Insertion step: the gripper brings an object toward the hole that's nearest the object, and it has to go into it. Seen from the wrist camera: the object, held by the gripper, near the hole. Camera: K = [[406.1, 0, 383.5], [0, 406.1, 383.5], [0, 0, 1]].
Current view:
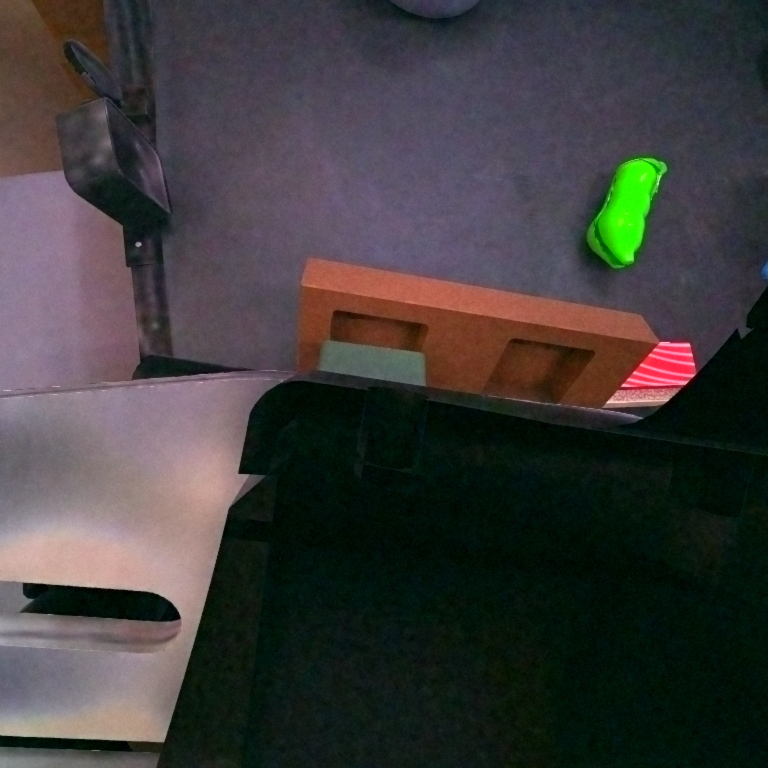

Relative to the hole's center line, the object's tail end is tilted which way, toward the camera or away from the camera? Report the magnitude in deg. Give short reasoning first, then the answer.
Leading end at (368, 378)
10 mm back along its center line: (366, 399)
If it were straight, that would be at (367, 397)
The difference has a component of 1.8 px away from the camera
At about 1.79 px/mm, that's 1.8 / 1.79 = 1.0 mm
Its tail end leans asin(1.0 / 10) = 6° that way, so its leading end points toward the camera
Final answer: away, 6°

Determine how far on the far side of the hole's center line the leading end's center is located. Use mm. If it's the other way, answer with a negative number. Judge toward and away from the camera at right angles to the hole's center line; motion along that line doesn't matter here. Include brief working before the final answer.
Leading end at (368, 378), hole at (373, 353)
Gap along the axis ≈ 16.6 mm
Pushed straight in, it lands at (369, 349)
Its miss has a component of 3.6 px toward the camera
Scale that way ≈ 1.79 px/mm
Offset = 3.6 / 1.79 = 2.0 mm
Final answer: -2.0

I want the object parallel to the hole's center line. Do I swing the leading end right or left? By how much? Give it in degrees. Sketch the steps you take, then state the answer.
Leading end at (368, 378)
10 mm back along its center line: (366, 399)
If it were straight, that would be at (367, 397)
The difference has a component of 0.6 px left
At about 2.69 px/mm, that's 0.6 / 2.69 = 0.2 mm
Its tail end leans asin(0.2 / 10) = 1° that way, so its leading end points right
Final answer: left, 1°

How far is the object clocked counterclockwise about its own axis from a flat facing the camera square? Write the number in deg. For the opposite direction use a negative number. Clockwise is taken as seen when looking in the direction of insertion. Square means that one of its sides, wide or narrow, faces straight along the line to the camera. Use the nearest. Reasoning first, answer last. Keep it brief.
Across its leading end, its midline runs from (320, 372) to (415, 384)
Square to the camera, that would run from (320, 374) to (415, 381)
So it's rolled about 4° clockwise
Final answer: -4

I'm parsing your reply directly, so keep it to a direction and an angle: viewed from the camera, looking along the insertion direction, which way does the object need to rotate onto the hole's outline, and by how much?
clockwise 2°

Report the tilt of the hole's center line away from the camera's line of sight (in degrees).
42°

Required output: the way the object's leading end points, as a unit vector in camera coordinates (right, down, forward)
[0.04, -0.79, 0.62]

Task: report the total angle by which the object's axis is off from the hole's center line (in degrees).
6°
